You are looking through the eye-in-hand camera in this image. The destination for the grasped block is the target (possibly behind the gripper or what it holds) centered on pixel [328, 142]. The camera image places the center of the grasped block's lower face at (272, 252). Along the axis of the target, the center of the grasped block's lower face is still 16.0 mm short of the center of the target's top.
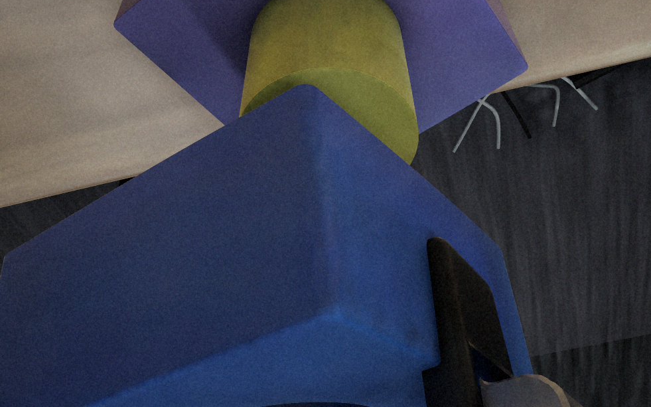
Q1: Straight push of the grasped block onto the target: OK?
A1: Not yet. Tilt the grasped block's rear end 4° left and 12° toward the camera, pivoting on its leading end. Move the grasped block 12.2 mm right and 16.8 mm toward the camera. Then slide it straight on.
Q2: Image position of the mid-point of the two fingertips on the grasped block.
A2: (287, 300)
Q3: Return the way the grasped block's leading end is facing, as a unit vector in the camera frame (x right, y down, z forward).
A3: [-0.11, -0.83, 0.55]
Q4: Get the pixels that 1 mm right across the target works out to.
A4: 4.7
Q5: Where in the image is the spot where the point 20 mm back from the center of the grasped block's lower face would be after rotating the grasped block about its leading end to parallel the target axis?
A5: (270, 332)
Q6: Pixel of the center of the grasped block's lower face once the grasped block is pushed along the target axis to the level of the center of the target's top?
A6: (274, 199)
